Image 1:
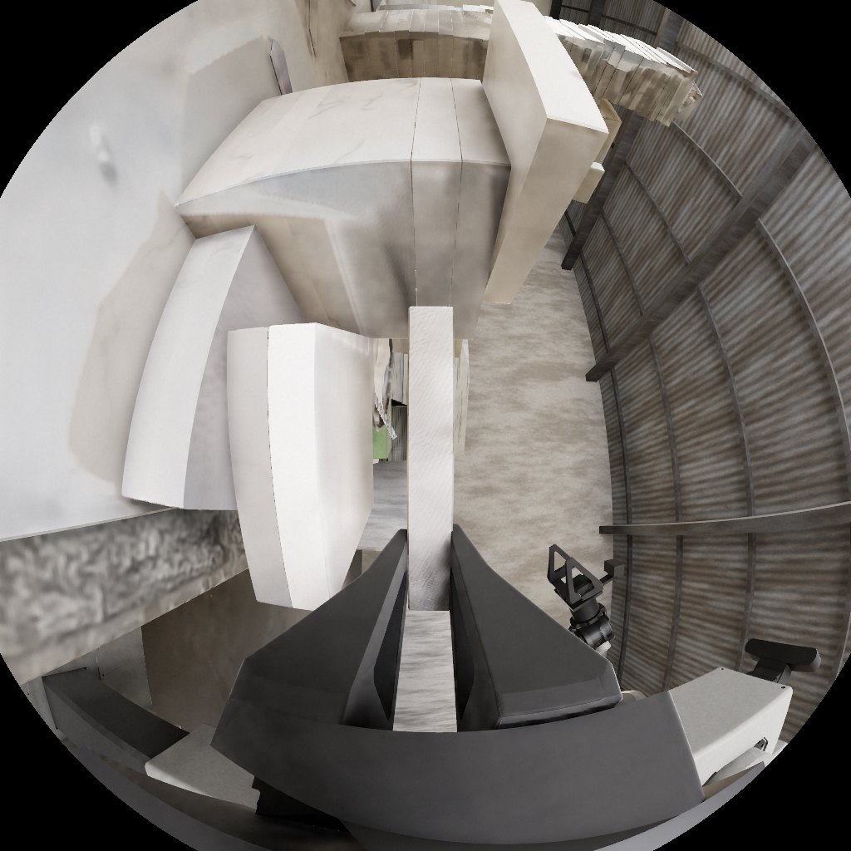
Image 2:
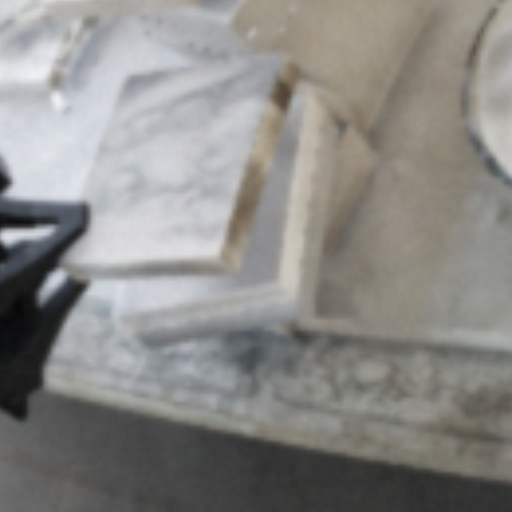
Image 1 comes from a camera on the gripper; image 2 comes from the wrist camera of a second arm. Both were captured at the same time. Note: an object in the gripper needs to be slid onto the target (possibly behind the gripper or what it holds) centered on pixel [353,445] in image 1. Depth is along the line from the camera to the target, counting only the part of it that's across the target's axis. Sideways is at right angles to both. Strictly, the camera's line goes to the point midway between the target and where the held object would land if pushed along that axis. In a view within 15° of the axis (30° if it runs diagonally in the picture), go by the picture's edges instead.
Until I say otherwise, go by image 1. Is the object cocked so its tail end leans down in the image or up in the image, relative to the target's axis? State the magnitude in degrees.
Up, 0.4°
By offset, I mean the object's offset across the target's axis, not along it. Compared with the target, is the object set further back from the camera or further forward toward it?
Further back
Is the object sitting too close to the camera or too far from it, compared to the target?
Too far
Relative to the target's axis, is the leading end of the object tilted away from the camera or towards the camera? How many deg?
Away, 0.8°
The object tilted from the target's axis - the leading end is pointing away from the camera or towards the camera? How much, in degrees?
Away, 0.8°
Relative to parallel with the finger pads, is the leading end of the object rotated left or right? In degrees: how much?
Left, 89.9°
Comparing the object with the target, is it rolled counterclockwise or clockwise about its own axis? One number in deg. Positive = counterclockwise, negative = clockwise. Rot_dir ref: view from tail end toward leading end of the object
-9.5
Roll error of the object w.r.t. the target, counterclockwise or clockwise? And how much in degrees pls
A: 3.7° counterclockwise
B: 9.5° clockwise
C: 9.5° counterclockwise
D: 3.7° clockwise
B
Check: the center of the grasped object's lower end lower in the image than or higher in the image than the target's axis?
Lower
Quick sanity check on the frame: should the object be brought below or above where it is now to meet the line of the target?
Above
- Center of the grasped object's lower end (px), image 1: [415, 451]
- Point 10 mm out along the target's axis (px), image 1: [376, 445]
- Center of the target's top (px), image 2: [206, 203]
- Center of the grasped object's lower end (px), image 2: [184, 176]
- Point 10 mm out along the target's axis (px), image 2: [194, 192]
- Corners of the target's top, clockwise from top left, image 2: [145, 137], [309, 91], [282, 280], [110, 319]
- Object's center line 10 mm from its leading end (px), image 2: [172, 163]
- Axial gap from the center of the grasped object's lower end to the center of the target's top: 27 mm
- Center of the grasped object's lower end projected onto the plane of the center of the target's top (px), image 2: [217, 208]
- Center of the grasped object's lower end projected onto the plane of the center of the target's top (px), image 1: [357, 450]
